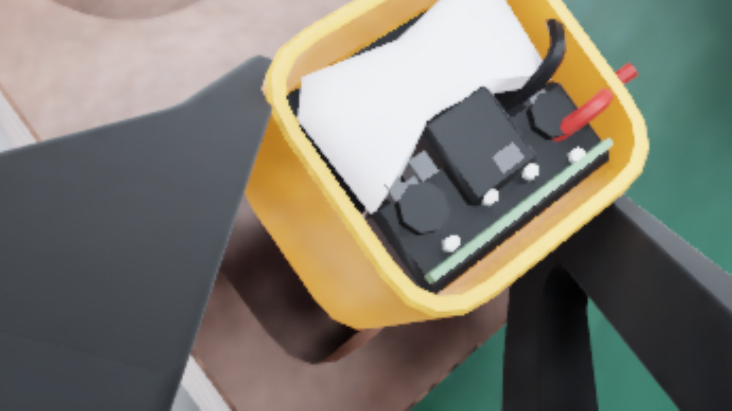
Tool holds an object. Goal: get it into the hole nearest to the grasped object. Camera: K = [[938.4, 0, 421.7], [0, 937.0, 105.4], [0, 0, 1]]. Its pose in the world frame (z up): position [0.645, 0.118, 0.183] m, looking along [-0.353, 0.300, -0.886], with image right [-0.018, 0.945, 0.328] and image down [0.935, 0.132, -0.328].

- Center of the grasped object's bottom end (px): (379, 186)
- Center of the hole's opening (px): (339, 199)
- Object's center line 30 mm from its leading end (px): (456, 123)
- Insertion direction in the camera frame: [-0.33, 0.33, 0.89]
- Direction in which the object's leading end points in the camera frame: [-0.31, 0.30, 0.91]
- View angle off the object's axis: 20 deg
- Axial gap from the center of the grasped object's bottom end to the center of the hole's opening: 9.6 mm
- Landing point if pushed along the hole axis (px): (359, 203)
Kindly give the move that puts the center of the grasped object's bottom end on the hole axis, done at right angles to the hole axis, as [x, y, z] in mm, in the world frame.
[-0.3, -3.0, 0.0]
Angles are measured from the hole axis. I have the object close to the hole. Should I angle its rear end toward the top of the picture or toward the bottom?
Top
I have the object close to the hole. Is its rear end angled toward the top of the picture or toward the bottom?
Bottom
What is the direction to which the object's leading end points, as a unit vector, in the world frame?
[-0.04, 0.02, -1.00]
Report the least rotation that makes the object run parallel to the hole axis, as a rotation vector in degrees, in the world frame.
[-1, -2, 0]
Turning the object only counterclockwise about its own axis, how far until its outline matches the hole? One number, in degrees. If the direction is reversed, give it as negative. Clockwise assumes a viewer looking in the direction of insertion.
+2
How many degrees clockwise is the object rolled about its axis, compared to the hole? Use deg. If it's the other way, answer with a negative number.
+2
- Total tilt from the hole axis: 2 deg
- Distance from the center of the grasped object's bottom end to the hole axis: 3.0 mm
